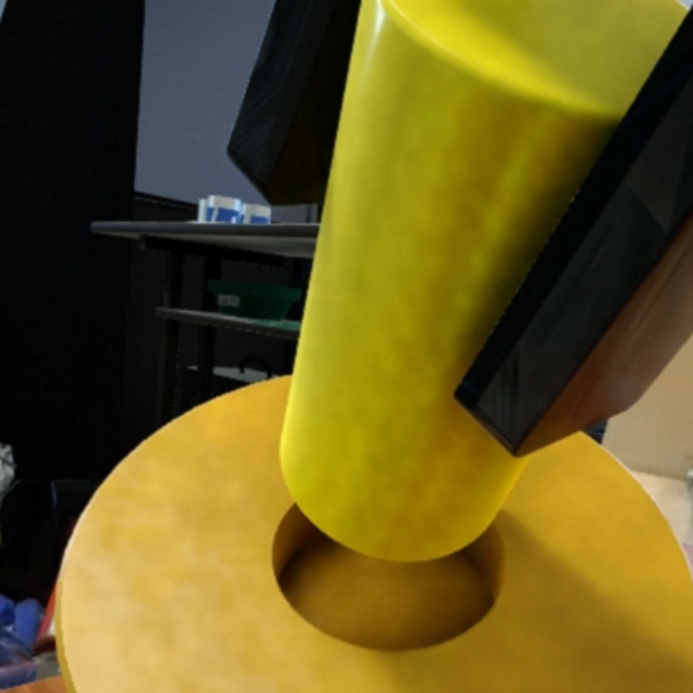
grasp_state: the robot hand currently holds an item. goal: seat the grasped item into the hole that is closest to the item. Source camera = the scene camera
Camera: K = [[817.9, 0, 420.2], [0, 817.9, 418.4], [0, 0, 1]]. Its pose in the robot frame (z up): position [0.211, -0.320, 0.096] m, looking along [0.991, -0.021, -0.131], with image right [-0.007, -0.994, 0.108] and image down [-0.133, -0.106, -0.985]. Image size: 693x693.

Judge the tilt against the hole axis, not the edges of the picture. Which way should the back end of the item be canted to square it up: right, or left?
It should be canted left.
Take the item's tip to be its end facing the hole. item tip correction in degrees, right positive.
9.6
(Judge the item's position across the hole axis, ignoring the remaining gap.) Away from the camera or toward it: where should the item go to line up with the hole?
Toward it
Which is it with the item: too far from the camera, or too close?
Too far from the camera, 6.3 mm.
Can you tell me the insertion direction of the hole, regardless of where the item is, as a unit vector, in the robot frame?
[0.53, 0.00, -0.85]
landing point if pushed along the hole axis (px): (388, 515)
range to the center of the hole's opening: 11.0 cm
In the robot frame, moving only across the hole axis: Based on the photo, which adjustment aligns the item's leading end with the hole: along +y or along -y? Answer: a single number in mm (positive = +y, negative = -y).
-0.8
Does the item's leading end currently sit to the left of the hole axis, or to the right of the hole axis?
left
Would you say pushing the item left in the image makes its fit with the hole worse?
Yes
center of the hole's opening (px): (390, 550)
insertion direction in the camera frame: [-0.10, 0.77, 0.64]
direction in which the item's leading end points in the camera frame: [-0.25, 0.62, 0.75]
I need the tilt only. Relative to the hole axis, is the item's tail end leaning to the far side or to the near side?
near side
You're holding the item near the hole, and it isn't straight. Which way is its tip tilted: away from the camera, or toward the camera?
away
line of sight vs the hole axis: 41.2 degrees
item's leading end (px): (393, 462)
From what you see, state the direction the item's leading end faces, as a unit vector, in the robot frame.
[0.66, 0.17, -0.73]
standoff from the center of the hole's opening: 10.1 mm
